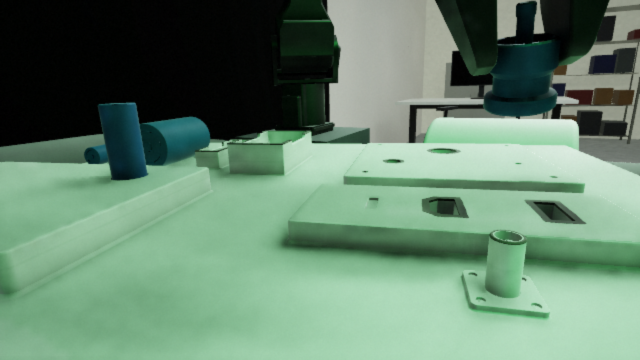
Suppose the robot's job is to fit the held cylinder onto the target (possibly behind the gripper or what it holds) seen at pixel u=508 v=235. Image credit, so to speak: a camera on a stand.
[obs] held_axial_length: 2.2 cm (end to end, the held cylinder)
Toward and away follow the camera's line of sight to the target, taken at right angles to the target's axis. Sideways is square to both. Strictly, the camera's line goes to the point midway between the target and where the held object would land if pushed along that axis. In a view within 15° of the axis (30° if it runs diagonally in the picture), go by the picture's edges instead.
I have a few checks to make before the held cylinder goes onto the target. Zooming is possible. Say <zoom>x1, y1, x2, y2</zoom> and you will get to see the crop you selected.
<zoom>280, 0, 640, 360</zoom>
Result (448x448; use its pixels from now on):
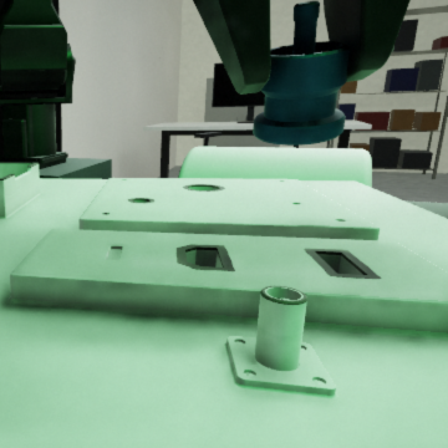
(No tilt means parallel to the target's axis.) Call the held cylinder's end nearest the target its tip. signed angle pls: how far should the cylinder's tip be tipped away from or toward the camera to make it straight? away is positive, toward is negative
-14°
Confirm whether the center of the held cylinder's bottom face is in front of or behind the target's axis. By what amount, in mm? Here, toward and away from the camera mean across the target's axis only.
behind, 1.7 mm
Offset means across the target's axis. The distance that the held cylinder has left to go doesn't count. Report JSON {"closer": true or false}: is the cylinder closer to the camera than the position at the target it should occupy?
{"closer": false}
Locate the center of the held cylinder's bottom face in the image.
(296, 133)
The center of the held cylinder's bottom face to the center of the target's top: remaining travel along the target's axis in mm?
31.5 mm
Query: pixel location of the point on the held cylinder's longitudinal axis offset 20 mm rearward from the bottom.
(306, 16)
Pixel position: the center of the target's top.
(283, 293)
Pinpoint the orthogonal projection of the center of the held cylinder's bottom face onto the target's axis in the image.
(301, 133)
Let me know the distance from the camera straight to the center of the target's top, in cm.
10.1 cm
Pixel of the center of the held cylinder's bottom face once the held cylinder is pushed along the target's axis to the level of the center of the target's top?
(279, 289)
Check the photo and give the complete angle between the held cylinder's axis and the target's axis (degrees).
14°
